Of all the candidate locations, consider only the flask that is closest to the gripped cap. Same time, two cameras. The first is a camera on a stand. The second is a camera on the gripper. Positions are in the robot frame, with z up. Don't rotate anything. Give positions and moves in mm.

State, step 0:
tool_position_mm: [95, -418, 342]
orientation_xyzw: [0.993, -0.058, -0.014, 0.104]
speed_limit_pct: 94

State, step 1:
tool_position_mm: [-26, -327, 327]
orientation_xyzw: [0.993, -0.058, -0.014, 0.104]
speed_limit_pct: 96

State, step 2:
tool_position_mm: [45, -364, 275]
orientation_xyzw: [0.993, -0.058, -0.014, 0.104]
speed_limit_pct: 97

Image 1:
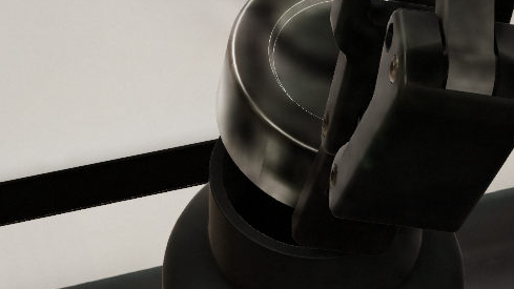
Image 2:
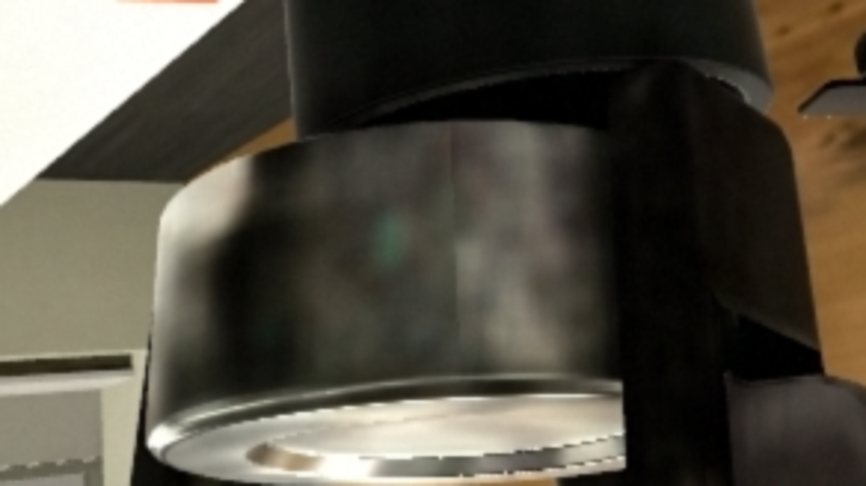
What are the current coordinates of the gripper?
[45, -364, 275]
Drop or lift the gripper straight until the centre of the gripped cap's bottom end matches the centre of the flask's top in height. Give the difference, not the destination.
[0, 0, -7]
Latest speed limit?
97%
